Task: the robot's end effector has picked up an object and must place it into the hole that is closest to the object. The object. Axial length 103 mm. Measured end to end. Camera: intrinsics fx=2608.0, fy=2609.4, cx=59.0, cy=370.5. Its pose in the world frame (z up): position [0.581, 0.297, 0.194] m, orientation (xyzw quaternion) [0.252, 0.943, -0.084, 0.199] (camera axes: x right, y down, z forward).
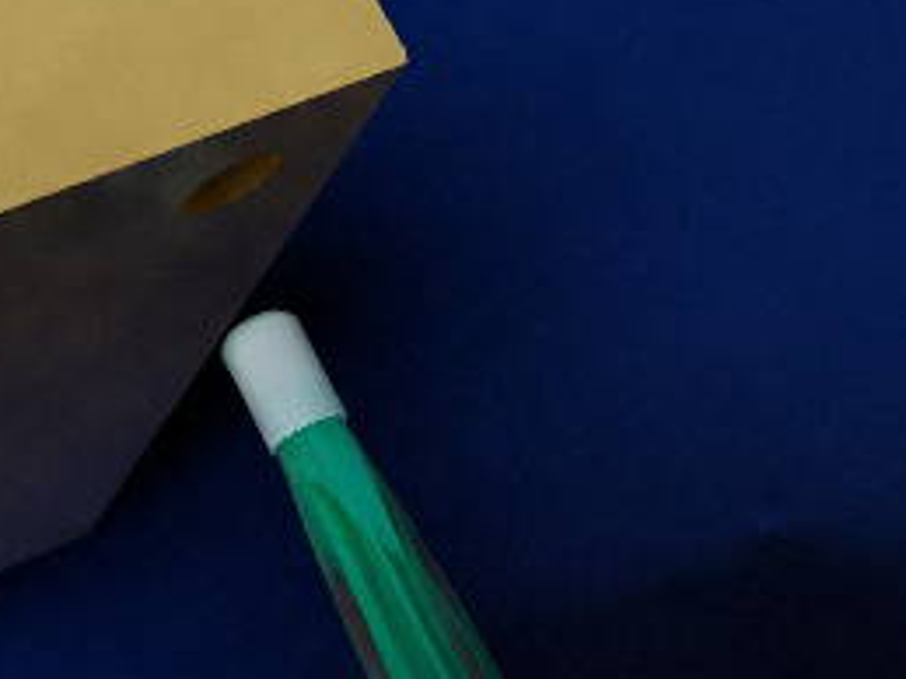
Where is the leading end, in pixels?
(251, 322)
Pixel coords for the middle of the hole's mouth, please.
(231, 184)
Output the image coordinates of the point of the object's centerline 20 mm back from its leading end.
(393, 599)
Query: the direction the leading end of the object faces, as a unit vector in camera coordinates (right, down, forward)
[-0.42, -0.86, 0.29]
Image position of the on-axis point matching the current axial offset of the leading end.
(276, 266)
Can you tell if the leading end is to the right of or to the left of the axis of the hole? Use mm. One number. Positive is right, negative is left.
-3.0
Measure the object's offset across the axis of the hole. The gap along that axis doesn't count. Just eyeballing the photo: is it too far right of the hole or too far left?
It's too far left.
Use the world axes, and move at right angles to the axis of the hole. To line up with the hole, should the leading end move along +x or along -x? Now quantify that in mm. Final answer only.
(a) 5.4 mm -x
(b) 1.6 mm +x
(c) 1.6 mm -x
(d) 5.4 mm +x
a
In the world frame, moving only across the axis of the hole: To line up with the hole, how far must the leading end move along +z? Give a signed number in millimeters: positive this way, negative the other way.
8.4
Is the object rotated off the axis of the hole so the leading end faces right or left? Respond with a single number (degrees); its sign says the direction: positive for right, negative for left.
1
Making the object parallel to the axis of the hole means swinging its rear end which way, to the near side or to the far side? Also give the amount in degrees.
far side, 2°
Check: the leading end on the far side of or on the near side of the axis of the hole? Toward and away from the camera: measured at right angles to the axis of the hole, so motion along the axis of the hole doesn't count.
far side
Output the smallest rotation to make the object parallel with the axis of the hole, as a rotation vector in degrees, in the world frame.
[-2, 0, 1]
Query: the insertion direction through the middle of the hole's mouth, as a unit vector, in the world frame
[0.00, -1.00, 0.00]
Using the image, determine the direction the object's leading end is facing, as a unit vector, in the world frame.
[-0.01, -1.00, -0.04]
